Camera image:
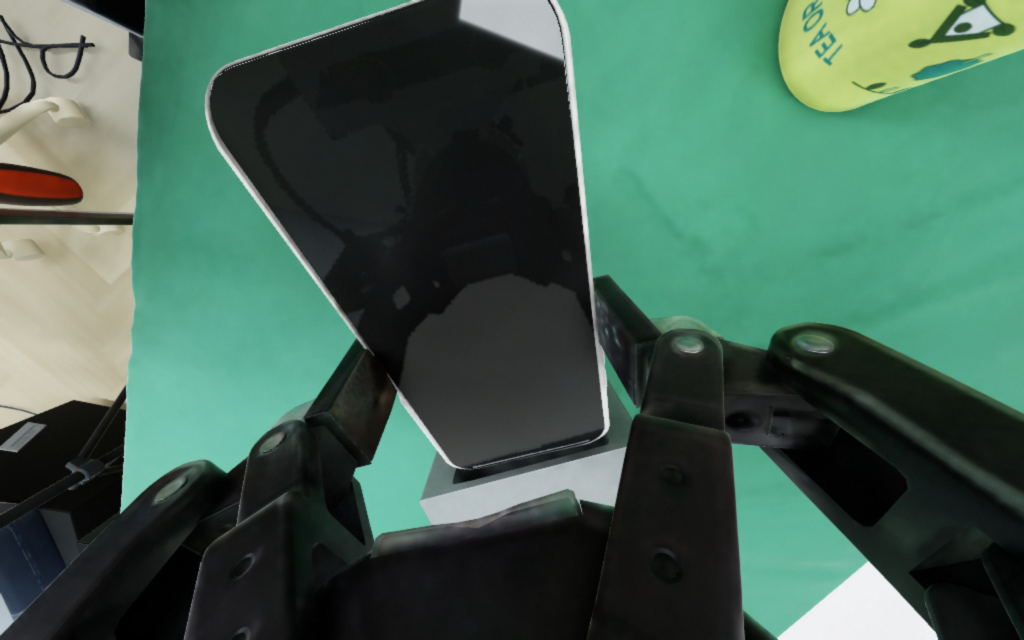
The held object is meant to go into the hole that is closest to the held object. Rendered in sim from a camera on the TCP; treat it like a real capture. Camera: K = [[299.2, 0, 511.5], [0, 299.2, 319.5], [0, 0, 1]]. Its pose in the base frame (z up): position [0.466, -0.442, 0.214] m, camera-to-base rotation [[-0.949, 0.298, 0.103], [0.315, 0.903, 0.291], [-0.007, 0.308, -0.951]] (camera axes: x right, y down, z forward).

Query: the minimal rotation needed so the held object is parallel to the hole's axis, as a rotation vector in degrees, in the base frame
[18, 0, 4]
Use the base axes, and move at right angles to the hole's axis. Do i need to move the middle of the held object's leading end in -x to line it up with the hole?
no
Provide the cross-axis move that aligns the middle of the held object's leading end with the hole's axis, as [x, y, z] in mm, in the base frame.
[1.9, 0.0, 0.3]
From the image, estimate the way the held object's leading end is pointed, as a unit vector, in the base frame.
[0.07, 0.95, -0.32]
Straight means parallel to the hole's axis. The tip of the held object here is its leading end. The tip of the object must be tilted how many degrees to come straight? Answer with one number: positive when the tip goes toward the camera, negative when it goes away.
+19°
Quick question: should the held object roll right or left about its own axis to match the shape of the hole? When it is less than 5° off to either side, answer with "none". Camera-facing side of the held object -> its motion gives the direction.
none
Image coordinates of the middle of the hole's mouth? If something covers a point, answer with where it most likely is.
(528, 455)
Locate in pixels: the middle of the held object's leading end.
(530, 448)
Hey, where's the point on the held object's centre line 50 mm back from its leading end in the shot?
(503, 378)
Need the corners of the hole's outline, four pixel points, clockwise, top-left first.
(456, 465), (602, 426), (610, 444), (451, 485)
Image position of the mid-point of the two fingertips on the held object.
(487, 317)
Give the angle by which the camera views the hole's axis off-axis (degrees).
49°
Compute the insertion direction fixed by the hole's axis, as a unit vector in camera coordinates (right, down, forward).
[0.31, 0.90, 0.29]
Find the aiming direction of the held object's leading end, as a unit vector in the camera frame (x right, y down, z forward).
[0.24, 0.78, 0.58]
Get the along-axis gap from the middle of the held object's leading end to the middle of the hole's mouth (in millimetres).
3.5 mm
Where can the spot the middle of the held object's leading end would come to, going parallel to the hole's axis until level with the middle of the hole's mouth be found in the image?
(532, 453)
